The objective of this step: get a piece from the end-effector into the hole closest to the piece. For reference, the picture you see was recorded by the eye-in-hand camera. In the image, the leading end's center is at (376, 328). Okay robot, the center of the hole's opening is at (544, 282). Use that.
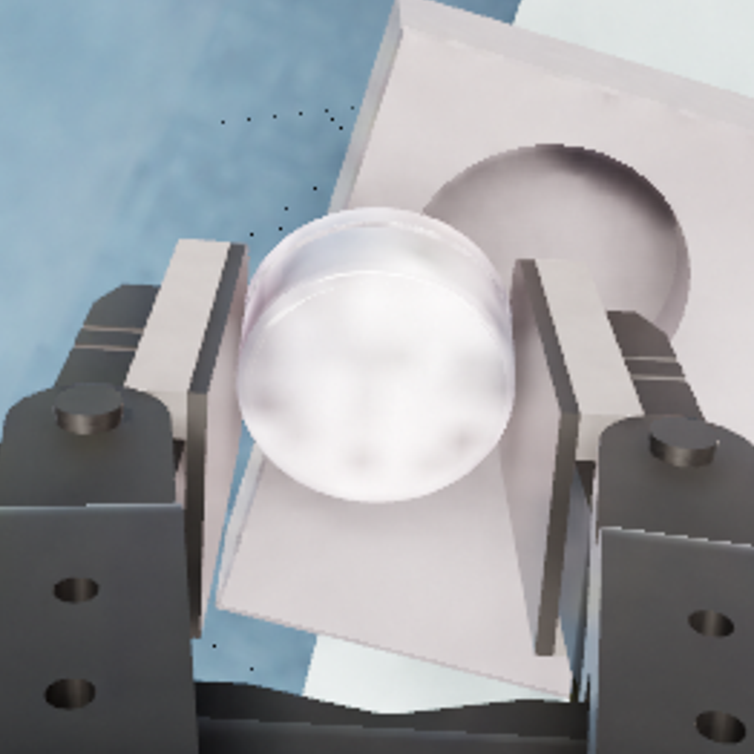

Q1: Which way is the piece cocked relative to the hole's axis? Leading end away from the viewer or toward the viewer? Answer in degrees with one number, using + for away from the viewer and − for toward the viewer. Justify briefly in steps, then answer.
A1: If it were straight, the piece would be seen about 24° from end-on
It's seen about 30° from end-on
Its tail end leans 30 - 24 = 6° away from the viewer, so its leading end points toward the viewer
Answer: -6

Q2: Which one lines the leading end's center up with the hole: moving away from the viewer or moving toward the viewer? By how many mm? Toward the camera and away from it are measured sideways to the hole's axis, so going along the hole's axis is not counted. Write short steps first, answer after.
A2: Leading end at (376, 328), hole at (544, 282)
Gap along the axis ≈ 4.2 mm
Pushed straight in, it lands at (376, 312)
Its miss has a component of 5.2 px away from the viewer
Scale that way ≈ 8.78 px/mm
Offset = 5.2 / 8.78 = 0.6 mm
Answer: Toward, 0.6 mm

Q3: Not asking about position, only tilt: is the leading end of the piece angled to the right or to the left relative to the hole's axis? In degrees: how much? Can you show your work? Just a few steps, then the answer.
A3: Leading end at (376, 328)
10 mm back along its center line: (375, 380)
If it were straight, that would be at (377, 371)
The difference has a component of 3.1 px to the left
At about 10.31 px/mm, that's 3.1 / 10.31 = 0.3 mm
Its tail end leans asin(0.3 / 10) = 2° that way, so its leading end points to the right
Answer: Right, 2°

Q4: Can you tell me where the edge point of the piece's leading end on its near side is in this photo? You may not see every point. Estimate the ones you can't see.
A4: (355, 207)

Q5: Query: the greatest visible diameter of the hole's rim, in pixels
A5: 292 px

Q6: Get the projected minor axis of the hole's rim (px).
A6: 266 px

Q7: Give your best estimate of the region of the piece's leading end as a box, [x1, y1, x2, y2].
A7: [241, 206, 512, 442]

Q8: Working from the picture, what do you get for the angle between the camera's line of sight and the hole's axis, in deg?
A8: 24°

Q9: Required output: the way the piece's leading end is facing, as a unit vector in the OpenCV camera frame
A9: [0.02, -0.42, 0.91]
